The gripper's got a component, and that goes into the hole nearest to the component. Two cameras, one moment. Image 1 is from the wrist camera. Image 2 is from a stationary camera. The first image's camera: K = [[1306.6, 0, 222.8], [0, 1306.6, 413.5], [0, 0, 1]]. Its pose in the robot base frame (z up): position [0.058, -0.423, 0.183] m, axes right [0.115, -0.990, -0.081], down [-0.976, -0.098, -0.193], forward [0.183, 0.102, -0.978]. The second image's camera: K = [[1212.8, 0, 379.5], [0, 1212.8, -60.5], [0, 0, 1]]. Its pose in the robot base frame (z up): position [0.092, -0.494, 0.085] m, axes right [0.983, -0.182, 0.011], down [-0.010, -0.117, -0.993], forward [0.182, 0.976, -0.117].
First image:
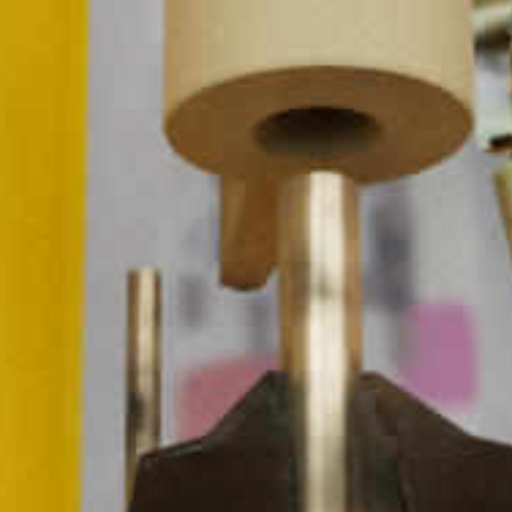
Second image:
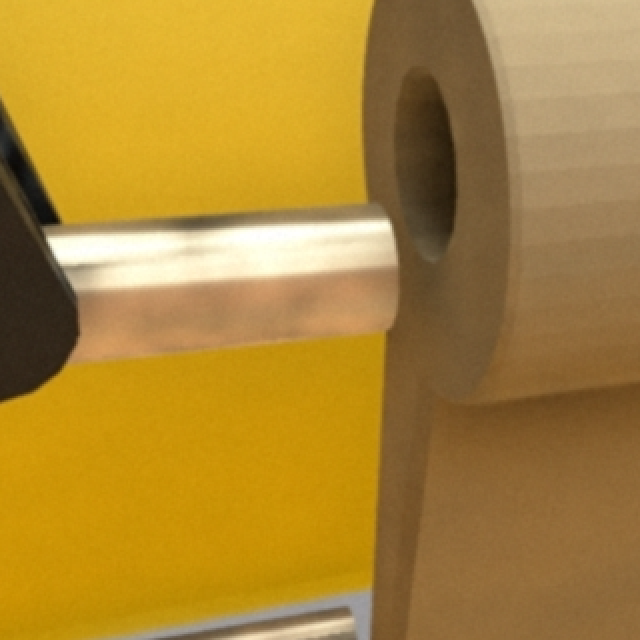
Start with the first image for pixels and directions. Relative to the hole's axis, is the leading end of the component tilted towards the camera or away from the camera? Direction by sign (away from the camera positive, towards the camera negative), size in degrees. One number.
1.2
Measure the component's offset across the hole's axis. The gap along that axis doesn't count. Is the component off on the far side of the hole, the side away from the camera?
Yes
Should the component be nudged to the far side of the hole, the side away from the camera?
No
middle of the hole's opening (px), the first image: [317, 134]
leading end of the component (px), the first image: [318, 188]
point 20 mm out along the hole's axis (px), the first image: [318, 330]
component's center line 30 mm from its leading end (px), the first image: [322, 473]
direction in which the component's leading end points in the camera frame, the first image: [0.00, -0.98, 0.21]
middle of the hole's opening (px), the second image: [423, 162]
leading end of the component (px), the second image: [379, 266]
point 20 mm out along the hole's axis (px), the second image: [119, 186]
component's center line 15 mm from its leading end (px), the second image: [154, 285]
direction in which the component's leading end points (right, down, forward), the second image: [0.95, 0.00, 0.30]
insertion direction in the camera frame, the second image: [0.96, -0.02, 0.29]
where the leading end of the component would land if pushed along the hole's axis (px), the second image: [421, 261]
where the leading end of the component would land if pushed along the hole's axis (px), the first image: [318, 161]
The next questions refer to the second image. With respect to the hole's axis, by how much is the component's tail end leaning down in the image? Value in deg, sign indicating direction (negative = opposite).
-0.9
